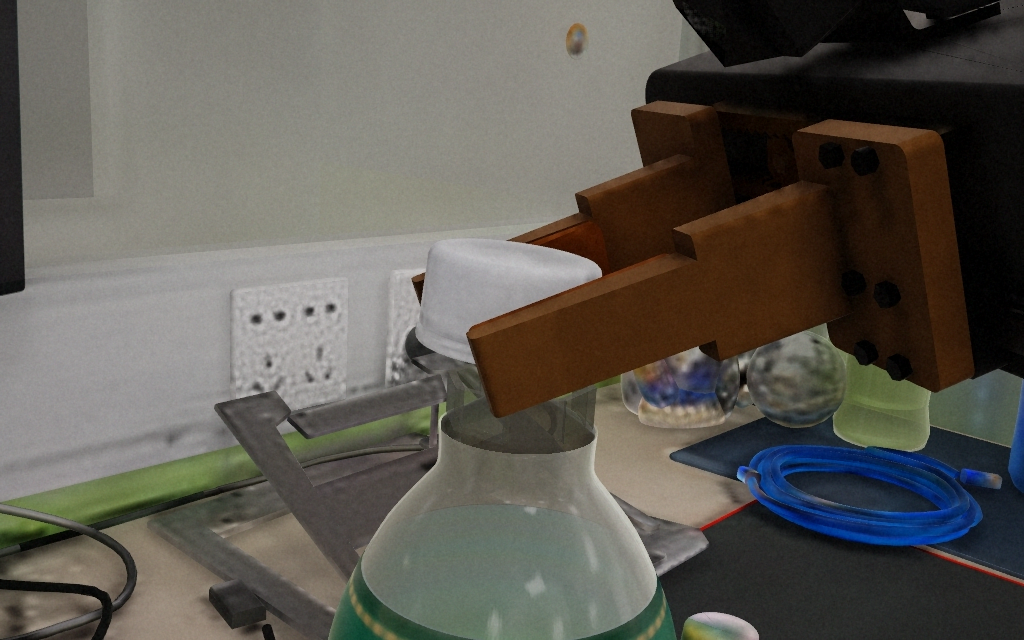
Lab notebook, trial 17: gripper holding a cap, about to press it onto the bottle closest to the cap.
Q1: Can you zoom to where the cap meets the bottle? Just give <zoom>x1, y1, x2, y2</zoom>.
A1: <zoom>340, 180, 700, 540</zoom>
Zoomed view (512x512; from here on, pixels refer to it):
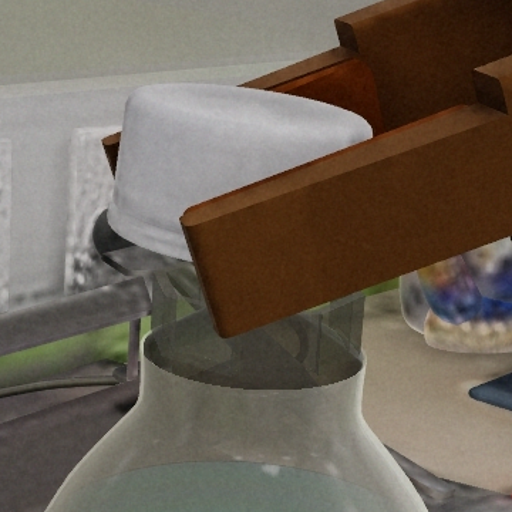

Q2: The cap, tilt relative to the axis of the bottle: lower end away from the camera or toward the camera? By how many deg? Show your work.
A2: If it were straight, the cap would be seen about 75° from end-on
It's seen about 76° from end-on
Its top leans 76 - 75 = 1° away from the camera, so its lower end points toward the camera
So: toward, 1°

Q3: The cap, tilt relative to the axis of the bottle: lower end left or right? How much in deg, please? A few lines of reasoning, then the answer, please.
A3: Lower end at (233, 236)
10 mm back along its center line: (244, 154)
If it were straight, that would be at (238, 154)
The difference has a component of 6.4 px right
At about 8.46 px/mm, that's 6.4 / 8.46 = 0.8 mm
Its top leans asin(0.8 / 10) = 5° that way, so its lower end points left
So: left, 5°

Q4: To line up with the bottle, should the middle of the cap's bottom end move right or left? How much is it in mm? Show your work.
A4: Lower end at (233, 236), bottle at (257, 283)
Gap along the axis ≈ 4.2 mm
Pushed straight on, it lands at (231, 269)
Its miss has a component of 27.5 px left
Scale that way ≈ 8.42 px/mm
Offset = 27.5 / 8.42 = 3.3 mm
So: right, 3.3 mm

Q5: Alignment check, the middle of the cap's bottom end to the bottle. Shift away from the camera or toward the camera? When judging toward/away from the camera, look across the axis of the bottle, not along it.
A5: toward

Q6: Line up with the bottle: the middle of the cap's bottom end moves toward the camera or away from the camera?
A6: toward

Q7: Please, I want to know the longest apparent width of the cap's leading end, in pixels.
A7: 254 px

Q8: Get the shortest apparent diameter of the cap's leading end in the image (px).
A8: 63 px

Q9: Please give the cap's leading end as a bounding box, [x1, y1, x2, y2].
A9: [106, 202, 359, 274]

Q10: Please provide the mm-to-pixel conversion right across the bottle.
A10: 8.5

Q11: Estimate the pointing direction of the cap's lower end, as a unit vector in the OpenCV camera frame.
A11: [-0.13, 0.97, 0.22]

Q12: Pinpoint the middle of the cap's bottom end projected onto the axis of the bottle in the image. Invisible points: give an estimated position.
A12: (260, 248)
